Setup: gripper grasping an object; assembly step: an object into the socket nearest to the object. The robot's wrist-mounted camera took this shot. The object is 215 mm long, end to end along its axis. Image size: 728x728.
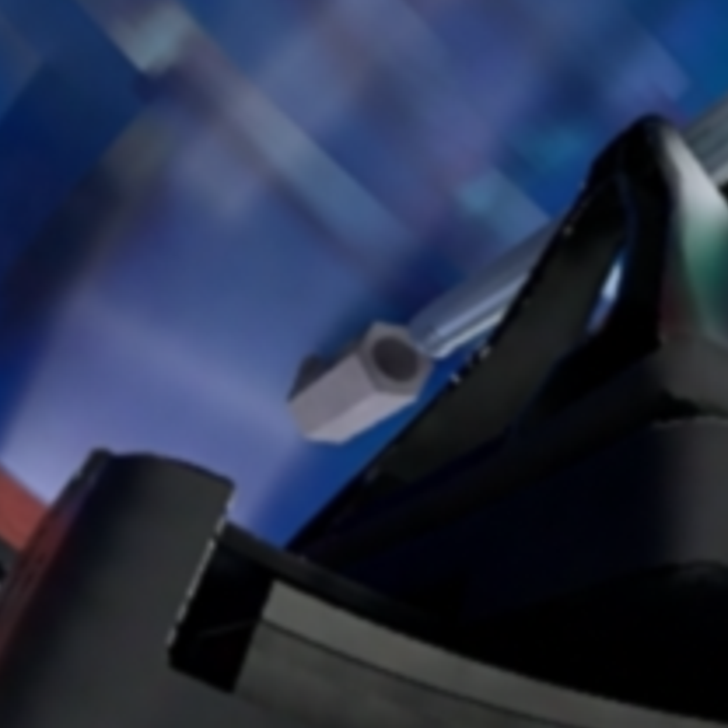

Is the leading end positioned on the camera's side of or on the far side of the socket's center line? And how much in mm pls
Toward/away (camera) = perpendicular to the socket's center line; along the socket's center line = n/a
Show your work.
Leading end at [427, 338], socket at [395, 359]
Gap along the axis ≈ 21.3 mm
Pushed straight in, it lands at [382, 369]
Its miss has a component of 16.4 px towards the camera
Scale that way ≈ 3.58 px/mm
Offset = 16.4 / 3.58 = 4.6 mm
Final answer: camera's side, 4.6 mm
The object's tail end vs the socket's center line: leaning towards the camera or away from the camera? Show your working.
If it were straight, the object would be seen about 36° from end-on
It's seen about 34° from end-on
Its tail end leans 36 - 34 = 2° towards the camera, so its leading end points away from the camera
Final answer: towards
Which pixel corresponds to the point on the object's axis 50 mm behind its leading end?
[570, 242]
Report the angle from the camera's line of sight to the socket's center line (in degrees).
34°
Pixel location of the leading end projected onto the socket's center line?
[440, 327]
